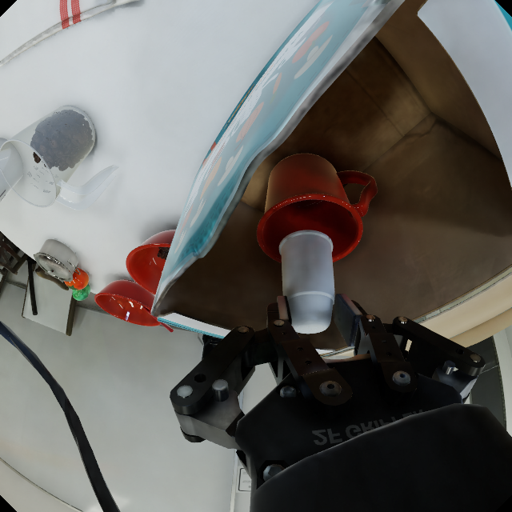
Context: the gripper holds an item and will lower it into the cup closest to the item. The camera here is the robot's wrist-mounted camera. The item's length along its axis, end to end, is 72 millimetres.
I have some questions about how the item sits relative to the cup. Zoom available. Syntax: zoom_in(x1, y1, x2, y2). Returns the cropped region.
zoom_in(210, 170, 400, 360)
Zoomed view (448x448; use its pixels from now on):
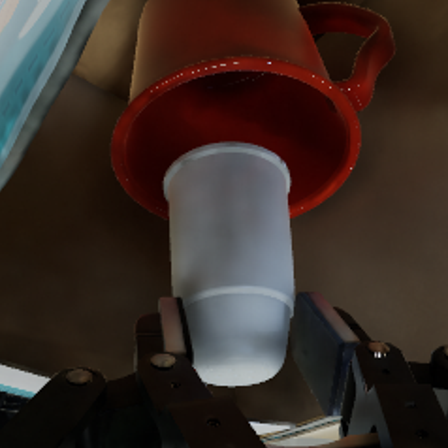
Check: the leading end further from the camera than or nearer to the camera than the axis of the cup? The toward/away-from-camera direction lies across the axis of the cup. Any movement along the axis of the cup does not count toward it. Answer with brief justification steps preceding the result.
Leading end at (226, 181), cup at (237, 160)
Gap along the axis ≈ 4.2 mm
Pushed straight in, it lands at (225, 172)
Its miss has a component of 10.4 px further from the camera
Scale that way ≈ 1.8 px/mm
Offset = 10.4 / 1.8 = 5.8 mm
So: Further
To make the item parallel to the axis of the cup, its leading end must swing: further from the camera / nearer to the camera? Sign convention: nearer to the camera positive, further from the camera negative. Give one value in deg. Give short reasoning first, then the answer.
If it were straight, the item would be seen about 51° from end-on
It's seen about 53° from end-on
Its rear end leans 53 - 51 = 2° further from the camera, so its leading end points nearer to the camera
So: -2
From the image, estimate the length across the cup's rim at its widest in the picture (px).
230
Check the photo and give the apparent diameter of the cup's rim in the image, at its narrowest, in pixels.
153
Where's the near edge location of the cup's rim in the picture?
(229, 72)
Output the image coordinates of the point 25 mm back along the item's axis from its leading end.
(230, 240)
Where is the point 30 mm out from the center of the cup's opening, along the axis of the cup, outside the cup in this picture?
(244, 231)
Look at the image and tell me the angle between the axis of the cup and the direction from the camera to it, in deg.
49
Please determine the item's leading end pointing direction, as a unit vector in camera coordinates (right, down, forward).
[0.07, -0.82, 0.58]
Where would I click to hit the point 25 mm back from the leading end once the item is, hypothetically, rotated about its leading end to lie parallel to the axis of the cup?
(231, 239)
